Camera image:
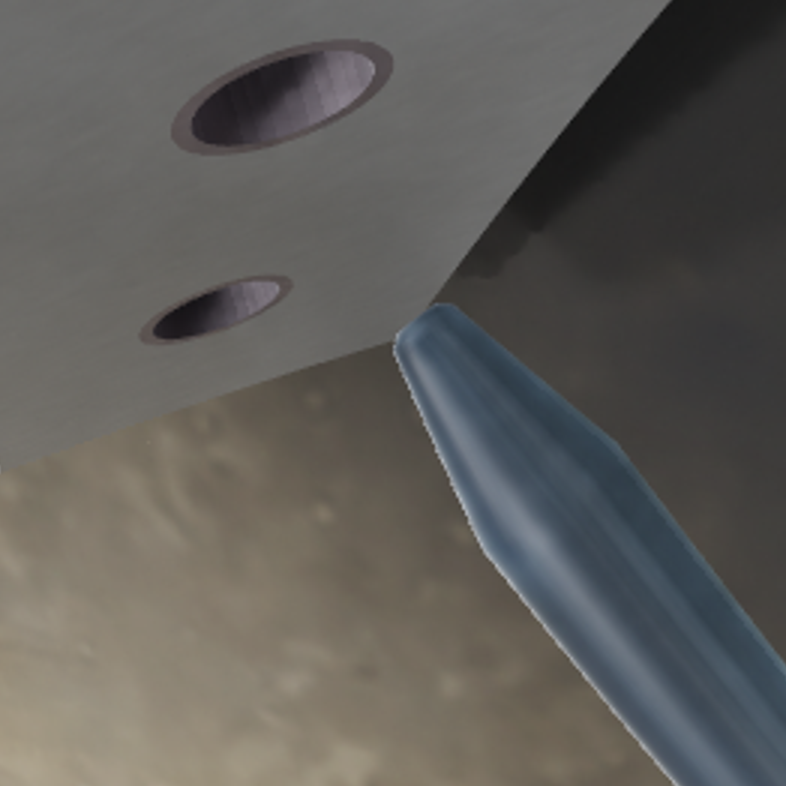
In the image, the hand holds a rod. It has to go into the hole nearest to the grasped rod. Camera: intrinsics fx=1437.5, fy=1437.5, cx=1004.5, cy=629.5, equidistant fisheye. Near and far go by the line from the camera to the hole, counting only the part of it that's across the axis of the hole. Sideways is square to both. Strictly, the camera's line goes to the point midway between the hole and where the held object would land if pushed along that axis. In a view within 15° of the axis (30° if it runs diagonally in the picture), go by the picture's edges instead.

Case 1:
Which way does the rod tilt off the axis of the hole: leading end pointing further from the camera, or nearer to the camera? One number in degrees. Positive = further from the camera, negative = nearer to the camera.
-11.1

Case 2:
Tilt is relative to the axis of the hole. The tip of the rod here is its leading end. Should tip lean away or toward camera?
away

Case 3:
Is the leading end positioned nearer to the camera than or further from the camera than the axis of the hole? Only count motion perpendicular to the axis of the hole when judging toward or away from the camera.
Further

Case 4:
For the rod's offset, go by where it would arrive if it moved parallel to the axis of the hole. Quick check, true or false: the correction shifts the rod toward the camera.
True

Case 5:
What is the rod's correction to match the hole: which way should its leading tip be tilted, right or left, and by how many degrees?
Right, 17.9 degrees
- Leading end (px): (416, 318)
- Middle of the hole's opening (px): (282, 99)
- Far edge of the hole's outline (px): (294, 132)
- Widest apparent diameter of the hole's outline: 193 px
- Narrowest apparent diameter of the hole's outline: 73 px
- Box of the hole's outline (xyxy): [190, 50, 373, 145]
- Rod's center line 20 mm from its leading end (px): (554, 502)
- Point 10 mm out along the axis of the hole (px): (313, 205)
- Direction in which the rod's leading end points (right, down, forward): [-0.53, -0.76, -0.38]
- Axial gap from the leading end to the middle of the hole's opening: 21.4 mm
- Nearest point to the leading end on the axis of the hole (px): (353, 330)
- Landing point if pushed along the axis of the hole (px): (346, 95)
